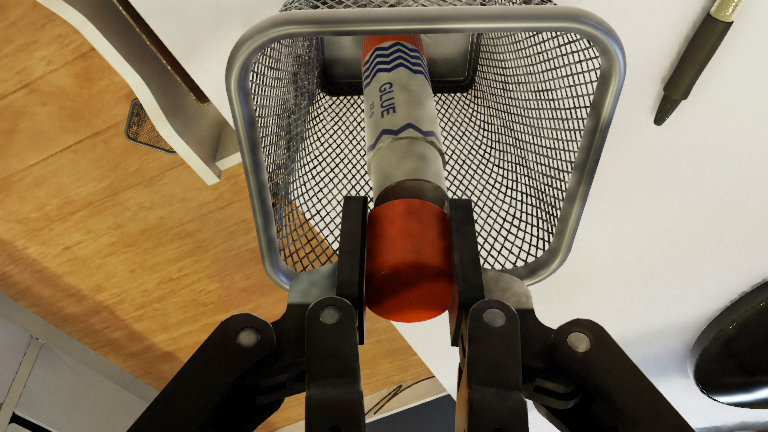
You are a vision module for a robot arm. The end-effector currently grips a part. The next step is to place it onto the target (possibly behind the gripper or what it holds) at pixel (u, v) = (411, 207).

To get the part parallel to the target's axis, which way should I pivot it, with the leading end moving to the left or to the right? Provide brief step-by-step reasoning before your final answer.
Leading end at (407, 231)
20 mm back along its center line: (408, 283)
If it were straight, that would be at (412, 282)
The difference has a component of 4.0 px to the left
At about 3.62 px/mm, that's 4.0 / 3.62 = 1.1 mm
Its back end leans asin(1.1 / 20) = 3° that way, so its leading end points to the right
=> Left
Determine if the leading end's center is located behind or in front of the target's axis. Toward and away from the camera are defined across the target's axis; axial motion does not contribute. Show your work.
Leading end at (407, 231), target at (411, 207)
Gap along the axis ≈ 9.4 mm
Pushed straight on, it lands at (405, 209)
Its miss has a component of 1.6 px away from the viewer
Scale that way ≈ 2.32 px/mm
Offset = 1.6 / 2.32 = 0.7 mm
=> Behind
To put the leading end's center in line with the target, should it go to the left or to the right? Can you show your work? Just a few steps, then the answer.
Leading end at (407, 231), target at (411, 207)
Gap along the axis ≈ 9.4 mm
Pushed straight on, it lands at (405, 209)
Its miss has a component of 6.9 px to the left
Scale that way ≈ 3.22 px/mm
Offset = 6.9 / 3.22 = 2.1 mm
=> Right
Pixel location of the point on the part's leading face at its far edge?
(410, 260)
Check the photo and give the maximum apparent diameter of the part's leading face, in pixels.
90 px
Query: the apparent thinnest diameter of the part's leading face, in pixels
63 px
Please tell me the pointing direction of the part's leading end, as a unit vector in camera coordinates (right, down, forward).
[0.01, -0.70, 0.71]
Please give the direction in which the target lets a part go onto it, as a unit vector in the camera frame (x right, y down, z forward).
[-0.05, -0.70, 0.72]
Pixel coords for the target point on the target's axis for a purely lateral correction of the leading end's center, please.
(414, 228)
